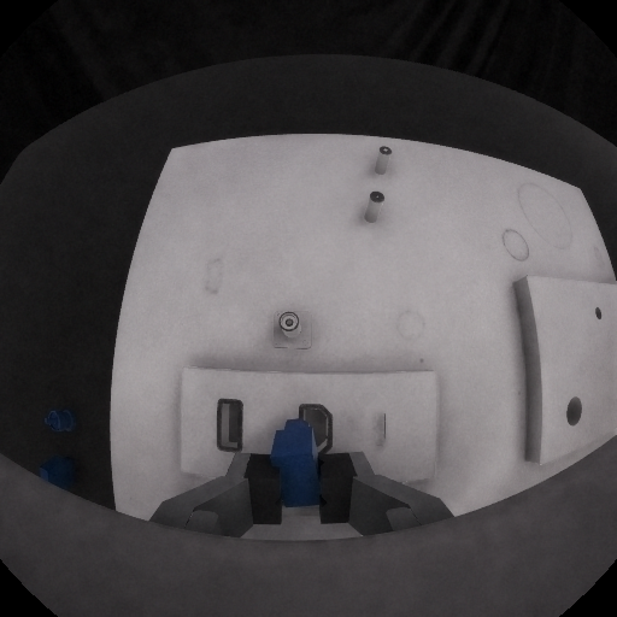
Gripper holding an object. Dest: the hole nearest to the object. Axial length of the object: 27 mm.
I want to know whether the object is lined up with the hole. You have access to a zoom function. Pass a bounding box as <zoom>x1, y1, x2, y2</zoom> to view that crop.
<zoom>220, 380, 350, 510</zoom>
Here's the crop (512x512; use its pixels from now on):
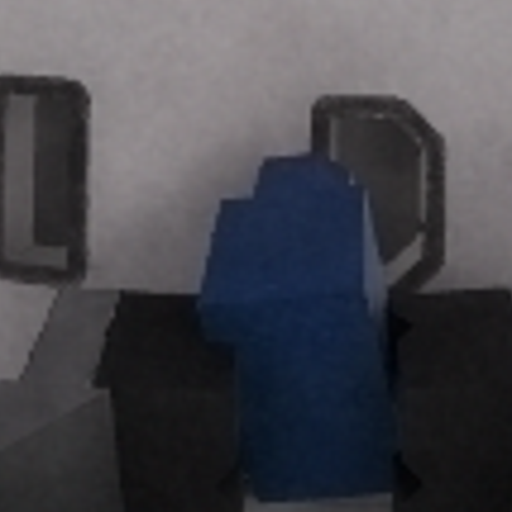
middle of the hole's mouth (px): x=377, y=203
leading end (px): x=321, y=231
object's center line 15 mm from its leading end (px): x=310, y=319
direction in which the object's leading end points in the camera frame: [0.04, -0.07, 1.00]
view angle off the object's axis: 31°
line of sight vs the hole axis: 9°
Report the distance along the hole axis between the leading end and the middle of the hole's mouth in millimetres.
Hard to tell from nearly end-on: roughly 7 to 20 mm. A side view would help.
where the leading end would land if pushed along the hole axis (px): x=326, y=213
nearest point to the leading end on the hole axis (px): x=377, y=221
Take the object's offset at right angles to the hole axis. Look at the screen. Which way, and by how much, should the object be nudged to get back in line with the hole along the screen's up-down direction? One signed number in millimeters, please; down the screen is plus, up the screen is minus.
-1 mm
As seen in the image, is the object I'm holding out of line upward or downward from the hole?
downward
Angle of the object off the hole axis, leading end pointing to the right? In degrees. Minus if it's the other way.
1
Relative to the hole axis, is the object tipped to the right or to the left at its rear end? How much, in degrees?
1° left
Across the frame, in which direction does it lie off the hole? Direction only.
left
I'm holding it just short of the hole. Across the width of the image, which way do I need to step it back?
To the right.
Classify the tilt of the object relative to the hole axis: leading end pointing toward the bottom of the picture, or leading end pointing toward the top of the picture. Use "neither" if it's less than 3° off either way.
up
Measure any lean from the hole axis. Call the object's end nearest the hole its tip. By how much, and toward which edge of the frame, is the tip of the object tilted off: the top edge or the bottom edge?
20° toward the top edge
